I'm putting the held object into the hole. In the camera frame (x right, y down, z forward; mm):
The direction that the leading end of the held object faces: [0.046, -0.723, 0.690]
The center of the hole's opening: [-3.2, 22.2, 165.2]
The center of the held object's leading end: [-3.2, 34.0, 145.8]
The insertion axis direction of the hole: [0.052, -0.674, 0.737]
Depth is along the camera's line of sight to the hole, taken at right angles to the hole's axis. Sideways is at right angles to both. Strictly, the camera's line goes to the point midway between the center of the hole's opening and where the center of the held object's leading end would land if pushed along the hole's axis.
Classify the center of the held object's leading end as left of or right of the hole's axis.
right
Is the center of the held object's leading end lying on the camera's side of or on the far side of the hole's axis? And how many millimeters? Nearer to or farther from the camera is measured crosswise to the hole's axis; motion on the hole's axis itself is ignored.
4.5 mm to the camera's side
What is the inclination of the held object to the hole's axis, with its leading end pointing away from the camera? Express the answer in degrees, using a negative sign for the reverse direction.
-4
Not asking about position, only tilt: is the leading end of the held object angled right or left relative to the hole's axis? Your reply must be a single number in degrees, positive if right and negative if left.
-1
